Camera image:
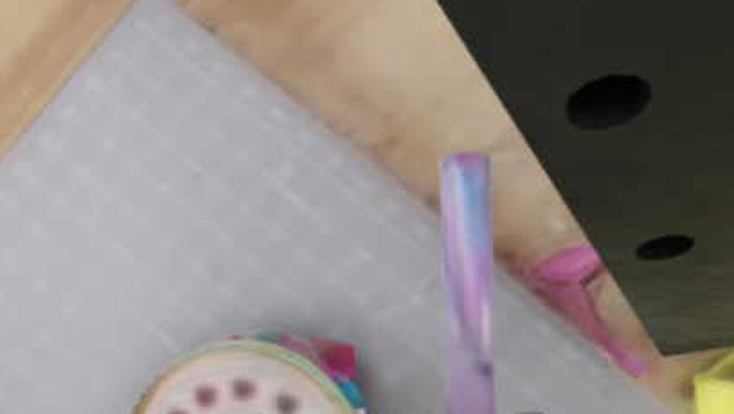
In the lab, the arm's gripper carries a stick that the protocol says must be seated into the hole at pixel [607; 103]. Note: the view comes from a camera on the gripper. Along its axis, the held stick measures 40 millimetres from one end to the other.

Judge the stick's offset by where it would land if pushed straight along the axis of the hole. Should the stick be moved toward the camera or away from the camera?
toward the camera
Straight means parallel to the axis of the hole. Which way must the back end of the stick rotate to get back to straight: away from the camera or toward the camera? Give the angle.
Toward the camera, 10.6°
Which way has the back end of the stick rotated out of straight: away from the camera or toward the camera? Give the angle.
Away from the camera, 10.6°
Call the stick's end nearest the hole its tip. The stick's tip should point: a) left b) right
a
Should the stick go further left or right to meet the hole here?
right
